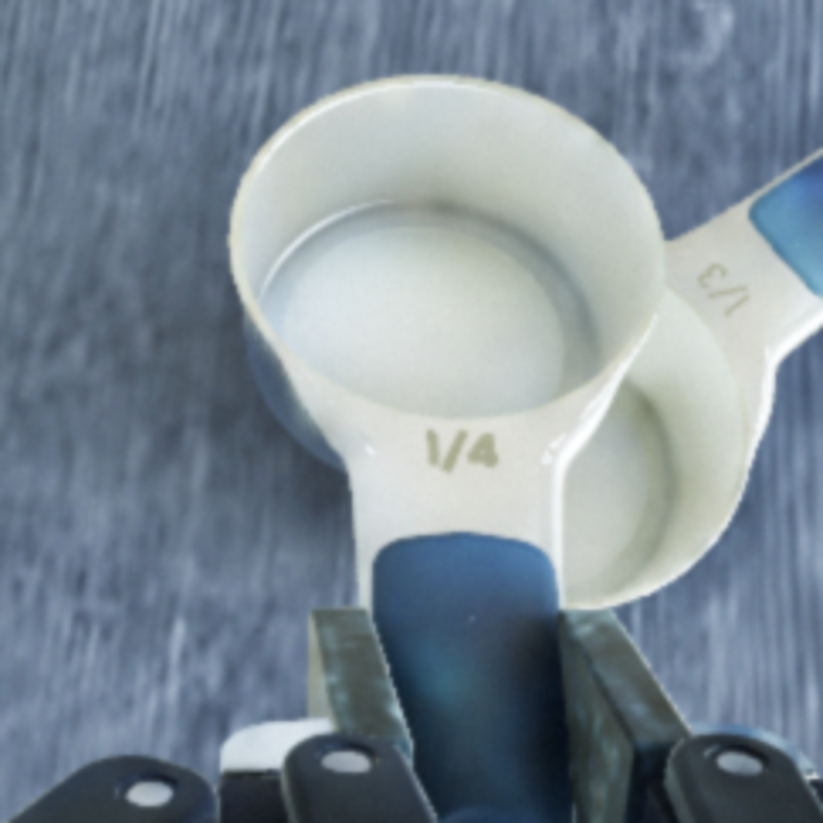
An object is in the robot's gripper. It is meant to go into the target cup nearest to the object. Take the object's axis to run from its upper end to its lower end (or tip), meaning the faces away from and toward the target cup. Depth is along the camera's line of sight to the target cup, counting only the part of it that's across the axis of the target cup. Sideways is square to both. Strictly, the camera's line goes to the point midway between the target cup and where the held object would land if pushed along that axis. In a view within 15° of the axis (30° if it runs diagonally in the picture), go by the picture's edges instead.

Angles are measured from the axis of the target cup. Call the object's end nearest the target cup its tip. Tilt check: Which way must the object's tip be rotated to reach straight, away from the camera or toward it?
The tip must be rotated 10° away from the camera.
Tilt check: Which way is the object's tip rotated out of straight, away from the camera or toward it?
The tip is rotated 10° toward the camera.
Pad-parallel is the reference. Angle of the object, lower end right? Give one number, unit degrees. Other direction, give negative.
0
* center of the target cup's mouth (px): (555, 418)
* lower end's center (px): (422, 342)
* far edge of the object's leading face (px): (484, 215)
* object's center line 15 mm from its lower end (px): (437, 283)
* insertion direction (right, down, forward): [0.00, 0.23, 0.97]
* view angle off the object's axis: 35°
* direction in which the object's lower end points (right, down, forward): [-0.02, 0.41, 0.91]
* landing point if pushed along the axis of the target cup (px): (409, 387)
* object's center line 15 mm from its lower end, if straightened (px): (435, 299)
